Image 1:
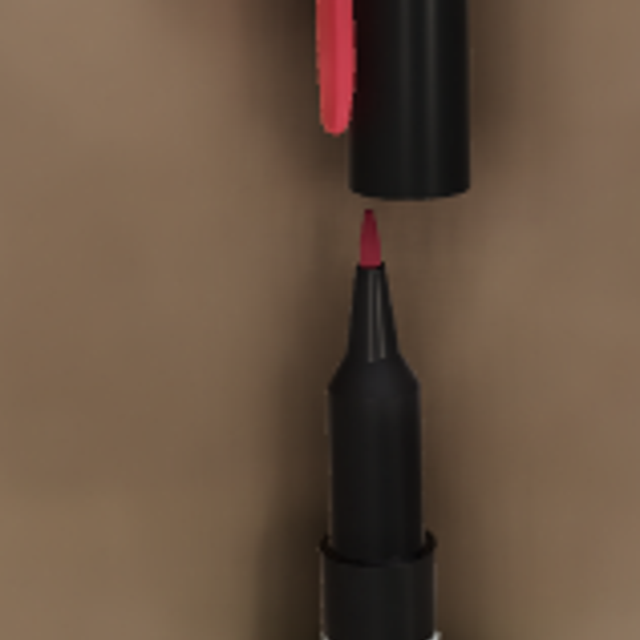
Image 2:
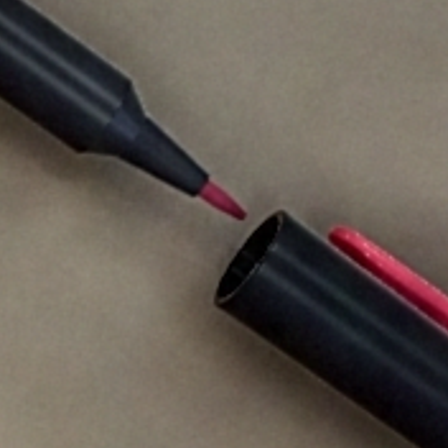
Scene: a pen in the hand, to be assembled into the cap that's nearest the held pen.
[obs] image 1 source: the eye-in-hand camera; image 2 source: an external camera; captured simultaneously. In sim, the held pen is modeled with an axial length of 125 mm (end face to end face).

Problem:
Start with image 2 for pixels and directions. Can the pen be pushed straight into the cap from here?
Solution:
No. Move the pen 2.7 mm down in the image and 2.3 mm toward the camera. Then slide it straight in.
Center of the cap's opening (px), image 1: (409, 188)
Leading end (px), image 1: (368, 208)
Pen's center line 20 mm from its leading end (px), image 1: (374, 423)
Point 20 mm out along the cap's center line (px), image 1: (411, 404)
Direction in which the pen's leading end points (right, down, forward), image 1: [-0.02, -0.97, -0.24]
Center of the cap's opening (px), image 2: (248, 257)
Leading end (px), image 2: (246, 218)
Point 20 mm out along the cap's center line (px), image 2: (72, 129)
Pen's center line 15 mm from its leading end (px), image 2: (114, 123)
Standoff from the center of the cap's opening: 1.8 mm
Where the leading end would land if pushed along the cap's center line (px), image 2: (261, 229)
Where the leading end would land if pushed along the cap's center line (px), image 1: (368, 188)
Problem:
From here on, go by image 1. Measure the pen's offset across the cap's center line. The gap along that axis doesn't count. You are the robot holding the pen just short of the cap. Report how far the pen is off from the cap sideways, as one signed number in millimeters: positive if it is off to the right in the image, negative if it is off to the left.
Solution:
-3.6 mm
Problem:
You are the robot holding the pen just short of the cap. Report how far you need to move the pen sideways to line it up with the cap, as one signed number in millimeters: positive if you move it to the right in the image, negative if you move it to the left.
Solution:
+3.6 mm
